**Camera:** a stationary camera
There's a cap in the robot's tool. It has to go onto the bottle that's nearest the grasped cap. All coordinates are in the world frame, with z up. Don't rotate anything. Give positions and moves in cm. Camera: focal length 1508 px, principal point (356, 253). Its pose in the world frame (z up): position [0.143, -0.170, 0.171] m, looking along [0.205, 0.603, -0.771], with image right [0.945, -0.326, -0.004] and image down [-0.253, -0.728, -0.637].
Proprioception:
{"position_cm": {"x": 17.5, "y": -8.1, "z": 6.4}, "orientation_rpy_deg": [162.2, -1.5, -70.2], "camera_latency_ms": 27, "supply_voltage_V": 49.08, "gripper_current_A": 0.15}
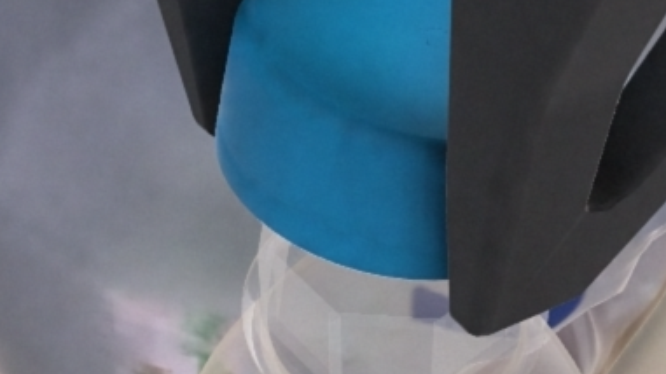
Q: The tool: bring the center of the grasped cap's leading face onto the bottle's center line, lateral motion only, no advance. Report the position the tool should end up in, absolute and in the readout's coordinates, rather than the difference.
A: {"x": 17.5, "y": -8.3, "z": 6.4}
